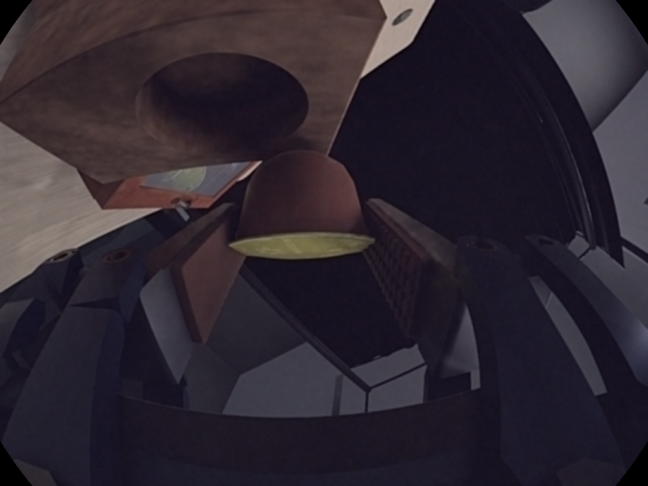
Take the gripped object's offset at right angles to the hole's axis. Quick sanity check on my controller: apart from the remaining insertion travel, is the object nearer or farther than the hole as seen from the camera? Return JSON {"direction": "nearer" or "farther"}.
{"direction": "farther"}
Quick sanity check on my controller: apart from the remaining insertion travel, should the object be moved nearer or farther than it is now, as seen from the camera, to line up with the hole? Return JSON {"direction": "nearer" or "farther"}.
{"direction": "nearer"}
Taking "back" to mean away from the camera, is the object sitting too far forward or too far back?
too far back
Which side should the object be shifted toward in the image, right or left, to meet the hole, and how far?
Left, 25.5 mm
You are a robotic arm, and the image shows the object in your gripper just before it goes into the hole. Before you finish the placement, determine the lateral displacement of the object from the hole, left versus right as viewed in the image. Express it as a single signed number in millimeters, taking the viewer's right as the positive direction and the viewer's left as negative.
+25.5 mm
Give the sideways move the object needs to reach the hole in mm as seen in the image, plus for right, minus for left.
-25.5 mm
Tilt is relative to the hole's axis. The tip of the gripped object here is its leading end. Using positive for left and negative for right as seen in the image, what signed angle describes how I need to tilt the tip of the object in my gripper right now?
4°
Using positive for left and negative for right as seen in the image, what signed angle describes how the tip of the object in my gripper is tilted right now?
-4°
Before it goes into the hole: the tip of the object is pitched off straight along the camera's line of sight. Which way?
Away from the lens
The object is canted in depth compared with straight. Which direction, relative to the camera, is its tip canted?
Away from the camera
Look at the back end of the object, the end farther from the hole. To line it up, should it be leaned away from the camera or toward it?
Away
